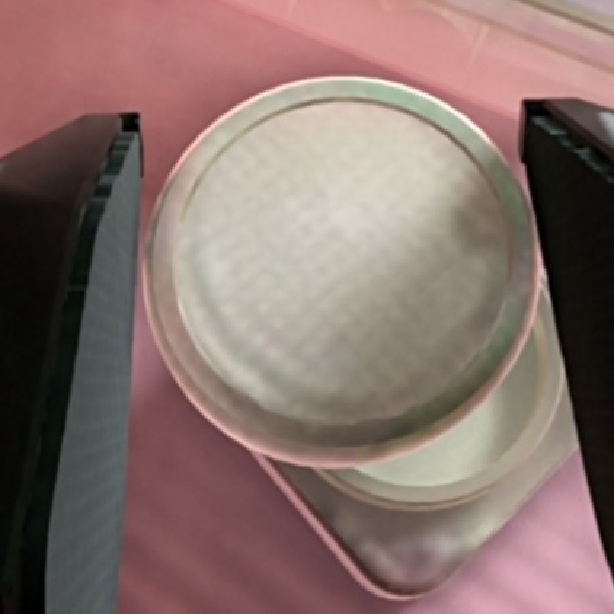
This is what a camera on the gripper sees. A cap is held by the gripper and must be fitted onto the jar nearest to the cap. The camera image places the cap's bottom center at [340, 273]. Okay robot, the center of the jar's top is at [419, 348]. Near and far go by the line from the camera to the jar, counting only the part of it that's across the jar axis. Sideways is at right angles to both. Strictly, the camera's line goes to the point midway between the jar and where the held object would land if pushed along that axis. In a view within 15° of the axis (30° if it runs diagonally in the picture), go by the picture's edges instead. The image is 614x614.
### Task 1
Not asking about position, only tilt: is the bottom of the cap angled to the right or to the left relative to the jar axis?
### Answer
right

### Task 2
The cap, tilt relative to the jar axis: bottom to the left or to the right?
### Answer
right
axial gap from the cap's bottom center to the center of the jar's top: 10 mm
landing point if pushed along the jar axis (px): [328, 305]
